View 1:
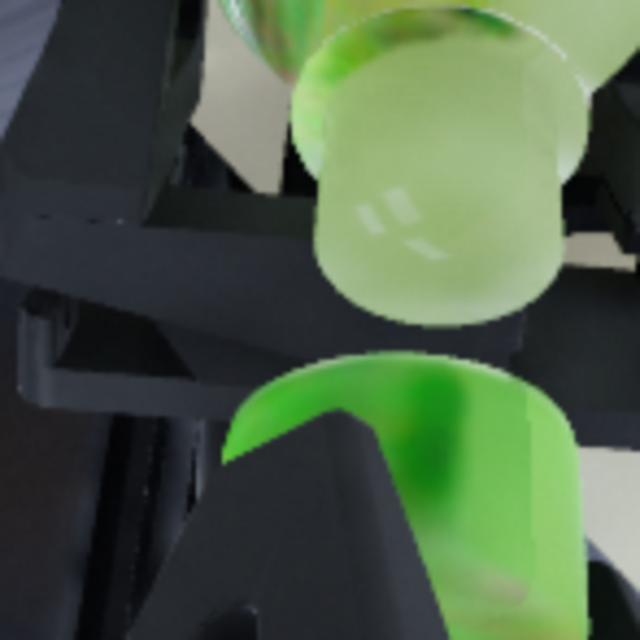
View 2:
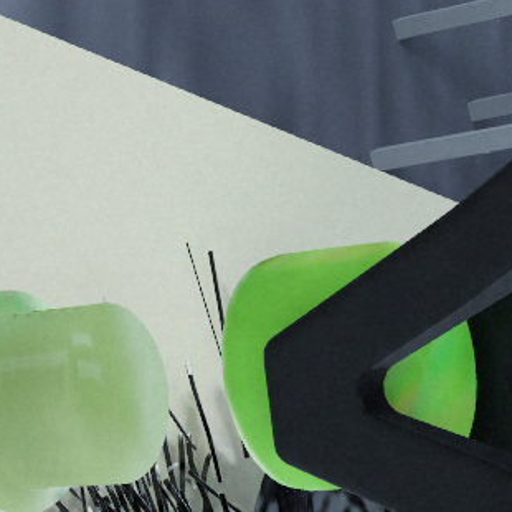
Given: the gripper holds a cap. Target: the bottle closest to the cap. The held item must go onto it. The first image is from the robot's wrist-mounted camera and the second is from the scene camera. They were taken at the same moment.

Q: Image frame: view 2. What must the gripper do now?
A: Move the cap 4 mm closer to the camera. Then push it straight on.

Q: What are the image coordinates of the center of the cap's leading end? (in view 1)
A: (402, 451)

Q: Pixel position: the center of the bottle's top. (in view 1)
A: (439, 251)

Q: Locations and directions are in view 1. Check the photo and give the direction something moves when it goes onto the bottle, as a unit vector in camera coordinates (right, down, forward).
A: [-0.01, -0.80, 0.59]

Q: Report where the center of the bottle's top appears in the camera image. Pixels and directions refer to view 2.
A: (116, 392)

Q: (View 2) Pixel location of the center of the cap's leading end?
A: (290, 372)

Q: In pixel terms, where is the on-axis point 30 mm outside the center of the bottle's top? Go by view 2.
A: (306, 372)

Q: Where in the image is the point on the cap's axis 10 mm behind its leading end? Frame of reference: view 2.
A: (356, 363)

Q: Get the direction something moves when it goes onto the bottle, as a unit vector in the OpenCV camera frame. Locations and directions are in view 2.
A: [-0.76, 0.17, 0.63]

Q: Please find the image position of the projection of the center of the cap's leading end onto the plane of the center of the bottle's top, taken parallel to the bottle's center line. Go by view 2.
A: (135, 389)

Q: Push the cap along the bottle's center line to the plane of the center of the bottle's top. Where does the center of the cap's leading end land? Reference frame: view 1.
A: (408, 229)
